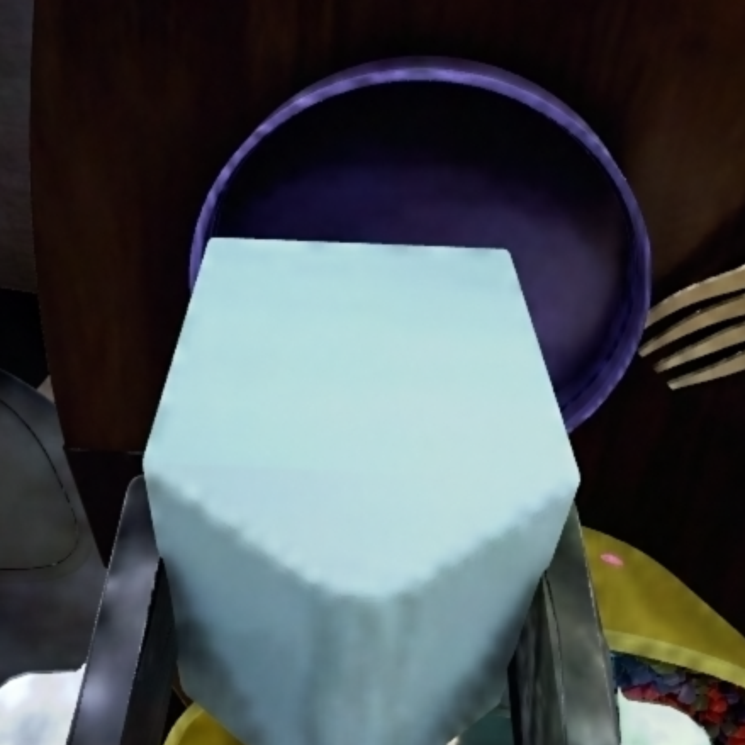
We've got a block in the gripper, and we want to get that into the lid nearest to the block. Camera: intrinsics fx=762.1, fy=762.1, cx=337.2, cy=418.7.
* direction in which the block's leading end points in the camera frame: [0.02, -0.66, 0.75]
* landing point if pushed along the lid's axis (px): (361, 312)
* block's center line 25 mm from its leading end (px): (349, 453)
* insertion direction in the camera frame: [0.13, -0.61, 0.78]
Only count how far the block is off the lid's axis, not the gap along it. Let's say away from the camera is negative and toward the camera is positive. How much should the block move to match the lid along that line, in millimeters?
+1.7 mm
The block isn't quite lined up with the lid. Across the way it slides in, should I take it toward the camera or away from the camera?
toward
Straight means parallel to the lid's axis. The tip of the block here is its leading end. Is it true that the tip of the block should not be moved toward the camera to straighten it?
Yes
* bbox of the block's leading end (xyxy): [207, 232, 510, 465]
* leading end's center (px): (350, 362)
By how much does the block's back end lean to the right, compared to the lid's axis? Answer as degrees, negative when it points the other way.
7
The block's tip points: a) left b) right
a
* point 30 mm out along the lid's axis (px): (400, 397)
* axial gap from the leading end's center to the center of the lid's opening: 0.0192 m
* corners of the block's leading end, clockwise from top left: (207, 232), (510, 247), (463, 465), (224, 454)
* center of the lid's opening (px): (410, 313)
